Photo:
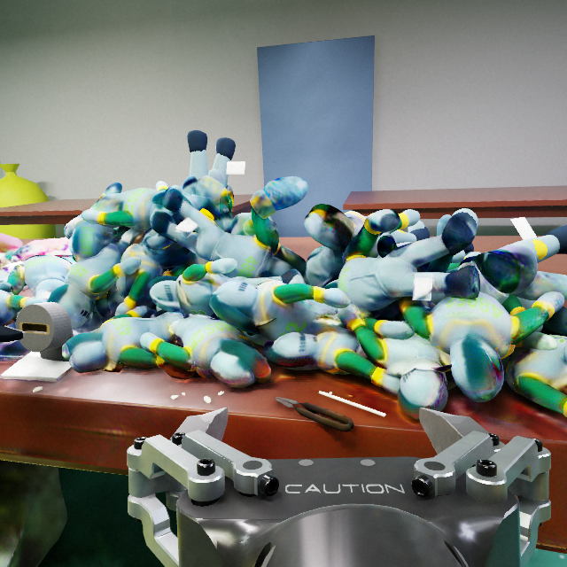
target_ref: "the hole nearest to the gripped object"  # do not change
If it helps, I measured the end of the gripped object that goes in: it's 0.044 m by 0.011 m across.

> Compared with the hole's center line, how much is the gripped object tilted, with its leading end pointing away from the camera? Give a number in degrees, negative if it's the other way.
-4
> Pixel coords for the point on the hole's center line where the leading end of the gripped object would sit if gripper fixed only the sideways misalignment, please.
(15, 331)
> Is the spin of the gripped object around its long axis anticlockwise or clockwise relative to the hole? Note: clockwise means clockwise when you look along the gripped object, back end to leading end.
clockwise
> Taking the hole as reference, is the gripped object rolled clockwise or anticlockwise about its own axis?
clockwise
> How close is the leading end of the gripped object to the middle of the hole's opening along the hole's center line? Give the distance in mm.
32 mm
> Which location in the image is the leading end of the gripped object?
(14, 331)
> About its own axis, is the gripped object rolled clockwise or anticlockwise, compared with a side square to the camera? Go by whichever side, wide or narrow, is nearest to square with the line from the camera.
clockwise
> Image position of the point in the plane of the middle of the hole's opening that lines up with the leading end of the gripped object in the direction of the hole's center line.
(34, 328)
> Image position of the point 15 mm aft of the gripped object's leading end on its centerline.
(4, 333)
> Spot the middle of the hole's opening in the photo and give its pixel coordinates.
(34, 328)
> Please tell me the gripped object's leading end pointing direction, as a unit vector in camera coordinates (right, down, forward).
[0.34, -0.06, 0.94]
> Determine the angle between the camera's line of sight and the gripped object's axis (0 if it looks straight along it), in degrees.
54°
